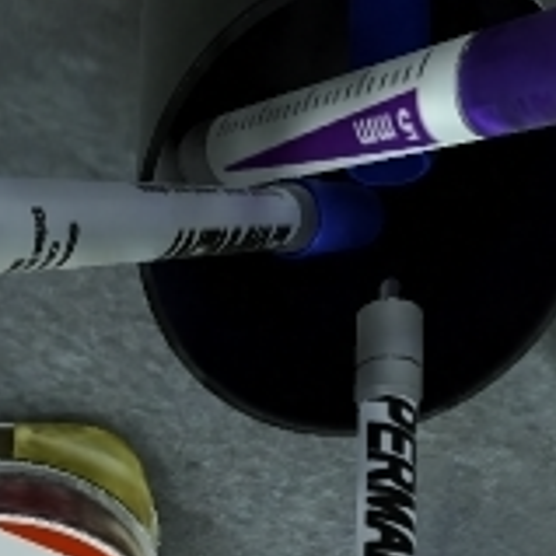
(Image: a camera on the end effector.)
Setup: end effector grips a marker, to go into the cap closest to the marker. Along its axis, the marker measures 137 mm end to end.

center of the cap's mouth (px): [388, 166]
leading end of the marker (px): [390, 279]
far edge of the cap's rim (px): [388, 183]
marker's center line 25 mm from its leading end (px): [388, 400]
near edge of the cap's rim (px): [388, 148]
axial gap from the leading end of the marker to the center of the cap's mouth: 23.5 mm
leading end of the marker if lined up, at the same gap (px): [388, 288]
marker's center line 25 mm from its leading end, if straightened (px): [390, 408]
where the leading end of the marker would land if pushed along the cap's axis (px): [391, 154]
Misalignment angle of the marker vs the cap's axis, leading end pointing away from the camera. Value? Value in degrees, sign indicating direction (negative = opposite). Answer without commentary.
12
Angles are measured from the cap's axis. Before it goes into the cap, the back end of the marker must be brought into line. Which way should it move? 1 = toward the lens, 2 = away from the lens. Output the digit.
2
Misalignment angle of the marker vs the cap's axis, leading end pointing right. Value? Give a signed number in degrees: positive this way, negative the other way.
1
